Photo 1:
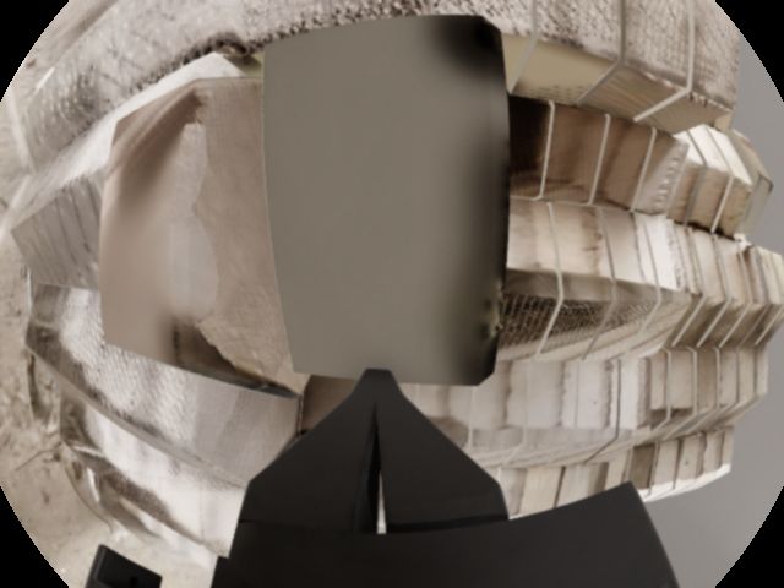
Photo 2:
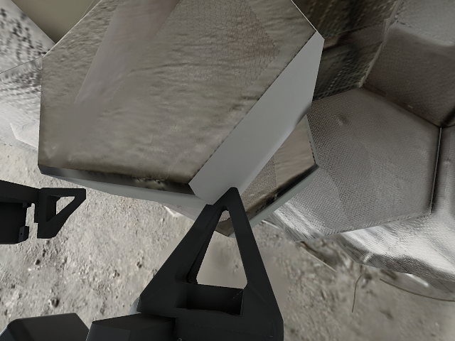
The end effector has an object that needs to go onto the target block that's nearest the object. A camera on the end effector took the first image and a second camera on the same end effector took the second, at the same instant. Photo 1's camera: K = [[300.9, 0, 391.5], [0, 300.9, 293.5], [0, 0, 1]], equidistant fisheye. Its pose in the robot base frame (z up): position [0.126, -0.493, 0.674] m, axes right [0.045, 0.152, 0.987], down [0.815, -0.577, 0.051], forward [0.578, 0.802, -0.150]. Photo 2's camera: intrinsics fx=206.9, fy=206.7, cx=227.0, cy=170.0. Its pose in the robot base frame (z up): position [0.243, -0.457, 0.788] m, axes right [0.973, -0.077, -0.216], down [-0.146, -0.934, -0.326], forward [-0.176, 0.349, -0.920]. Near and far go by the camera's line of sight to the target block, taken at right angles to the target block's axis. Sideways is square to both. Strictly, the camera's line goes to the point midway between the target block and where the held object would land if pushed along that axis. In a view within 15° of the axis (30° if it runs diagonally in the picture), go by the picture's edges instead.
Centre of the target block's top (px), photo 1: x=300, y=233
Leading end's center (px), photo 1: x=352, y=197
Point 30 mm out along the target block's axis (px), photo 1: x=345, y=232
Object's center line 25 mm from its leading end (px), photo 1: x=393, y=196
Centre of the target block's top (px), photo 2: x=217, y=132
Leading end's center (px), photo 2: x=191, y=108
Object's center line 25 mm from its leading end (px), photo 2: x=180, y=92
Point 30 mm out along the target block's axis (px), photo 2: x=210, y=117
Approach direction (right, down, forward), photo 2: [0.22, 0.33, 0.92]
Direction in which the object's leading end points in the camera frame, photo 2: [0.24, 0.33, 0.91]
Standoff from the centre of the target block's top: 33 mm
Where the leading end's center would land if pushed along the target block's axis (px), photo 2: x=202, y=125
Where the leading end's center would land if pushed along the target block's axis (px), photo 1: x=303, y=200
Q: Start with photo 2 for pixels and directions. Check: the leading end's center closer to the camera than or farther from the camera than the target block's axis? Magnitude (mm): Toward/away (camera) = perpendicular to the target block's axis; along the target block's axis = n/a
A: 19 mm farther
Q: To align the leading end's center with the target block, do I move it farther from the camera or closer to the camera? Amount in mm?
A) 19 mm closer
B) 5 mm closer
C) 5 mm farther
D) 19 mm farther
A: A
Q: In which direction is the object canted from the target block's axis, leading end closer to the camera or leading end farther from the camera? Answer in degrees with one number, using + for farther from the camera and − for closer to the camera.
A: -1
